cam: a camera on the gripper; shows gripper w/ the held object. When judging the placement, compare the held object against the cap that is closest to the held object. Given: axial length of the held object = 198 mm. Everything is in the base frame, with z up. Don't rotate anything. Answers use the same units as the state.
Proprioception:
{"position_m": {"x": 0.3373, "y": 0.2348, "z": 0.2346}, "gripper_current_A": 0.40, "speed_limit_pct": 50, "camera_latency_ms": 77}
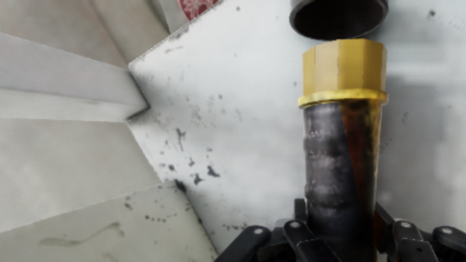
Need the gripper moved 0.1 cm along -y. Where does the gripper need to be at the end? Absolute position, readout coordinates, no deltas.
{"x": 0.3373, "y": 0.2338, "z": 0.2346}
